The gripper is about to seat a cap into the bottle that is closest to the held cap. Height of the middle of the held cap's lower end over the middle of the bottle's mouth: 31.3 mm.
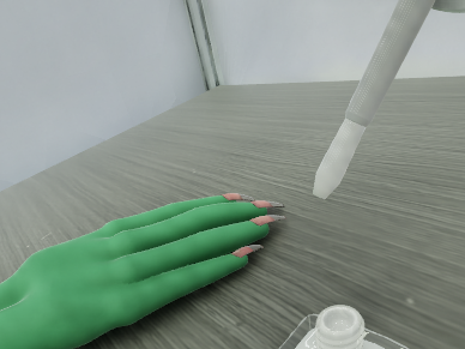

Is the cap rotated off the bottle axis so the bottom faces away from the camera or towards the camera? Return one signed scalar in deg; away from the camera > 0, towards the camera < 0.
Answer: -17
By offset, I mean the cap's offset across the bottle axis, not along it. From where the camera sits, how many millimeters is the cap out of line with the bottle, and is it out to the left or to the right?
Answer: 3.1 mm, to the left
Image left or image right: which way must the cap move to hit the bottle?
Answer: Image right
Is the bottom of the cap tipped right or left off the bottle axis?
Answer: left
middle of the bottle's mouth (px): (338, 318)
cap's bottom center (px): (318, 196)
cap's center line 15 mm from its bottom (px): (369, 95)
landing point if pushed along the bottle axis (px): (325, 320)
